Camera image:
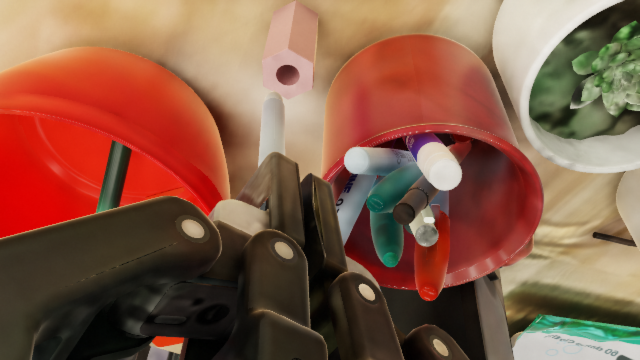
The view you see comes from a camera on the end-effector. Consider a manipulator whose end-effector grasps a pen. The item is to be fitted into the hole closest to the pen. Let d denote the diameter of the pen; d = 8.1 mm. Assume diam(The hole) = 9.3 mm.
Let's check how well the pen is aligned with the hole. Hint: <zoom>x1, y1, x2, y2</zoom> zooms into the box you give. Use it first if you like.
<zoom>220, 40, 330, 150</zoom>
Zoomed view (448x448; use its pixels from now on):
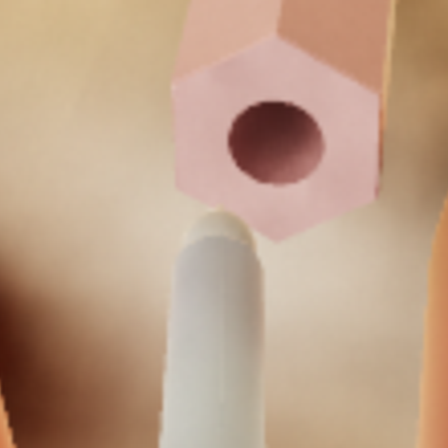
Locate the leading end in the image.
(220, 207)
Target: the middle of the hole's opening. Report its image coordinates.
(276, 143)
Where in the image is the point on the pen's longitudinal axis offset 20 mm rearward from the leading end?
(217, 308)
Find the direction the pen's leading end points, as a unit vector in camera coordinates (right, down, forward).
[-0.06, -0.57, 0.82]
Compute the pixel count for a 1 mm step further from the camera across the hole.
9.1
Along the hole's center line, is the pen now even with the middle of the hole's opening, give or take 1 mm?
No
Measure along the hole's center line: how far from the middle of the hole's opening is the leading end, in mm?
9.1 mm
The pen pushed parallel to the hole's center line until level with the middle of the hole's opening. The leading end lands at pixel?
(229, 156)
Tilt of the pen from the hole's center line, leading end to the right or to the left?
Left
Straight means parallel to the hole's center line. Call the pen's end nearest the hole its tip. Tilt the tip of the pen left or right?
Right
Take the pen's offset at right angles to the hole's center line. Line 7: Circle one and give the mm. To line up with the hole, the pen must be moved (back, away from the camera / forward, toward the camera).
Forward, toward the camera, 2.4 mm
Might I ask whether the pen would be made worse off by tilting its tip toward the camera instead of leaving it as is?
No
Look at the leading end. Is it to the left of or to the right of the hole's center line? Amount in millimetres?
4.2 mm left
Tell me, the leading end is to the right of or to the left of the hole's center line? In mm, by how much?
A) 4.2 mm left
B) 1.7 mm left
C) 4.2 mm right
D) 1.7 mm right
A
